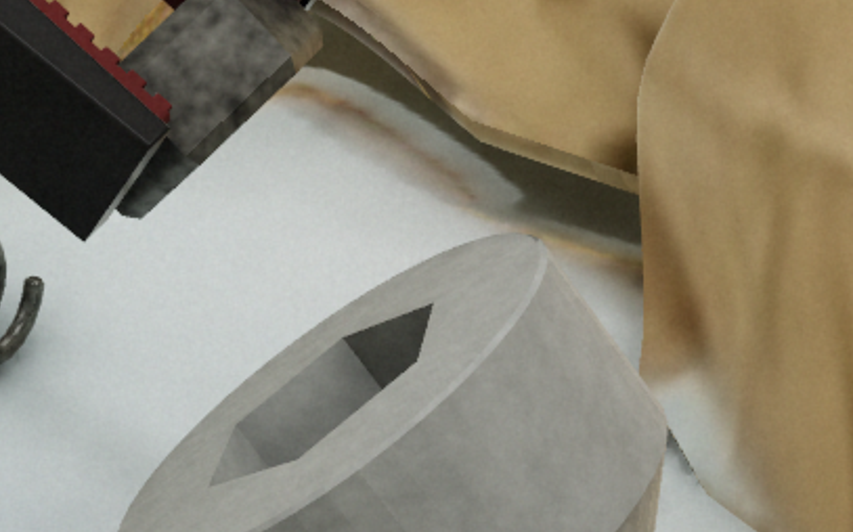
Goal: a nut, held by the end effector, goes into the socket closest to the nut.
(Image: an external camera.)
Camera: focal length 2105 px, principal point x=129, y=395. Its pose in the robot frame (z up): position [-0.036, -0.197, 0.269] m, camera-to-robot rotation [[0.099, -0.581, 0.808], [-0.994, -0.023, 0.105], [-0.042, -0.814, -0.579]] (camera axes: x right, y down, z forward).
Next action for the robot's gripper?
Tilt the nut's tail end 6.0 degrees to the right and 7.0 degrees toward the viewer, pivoting on its leading end. Shift the nut 10.9 mm to the left and 16.3 mm toward the viewer. Then slide it straight in.

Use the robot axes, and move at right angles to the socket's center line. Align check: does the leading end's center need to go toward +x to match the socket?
no

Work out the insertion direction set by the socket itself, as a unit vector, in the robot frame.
[-0.22, -0.60, -0.77]

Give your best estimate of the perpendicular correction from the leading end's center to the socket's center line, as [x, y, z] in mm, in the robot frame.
[-18.7, 6.0, 0.7]

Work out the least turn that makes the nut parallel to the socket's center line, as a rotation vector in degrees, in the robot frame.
[8, -5, 1]
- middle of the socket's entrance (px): x=321, y=394
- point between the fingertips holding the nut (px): x=200, y=79
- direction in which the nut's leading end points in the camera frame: [0.69, 0.72, 0.07]
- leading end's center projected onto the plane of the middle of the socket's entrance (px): x=371, y=316
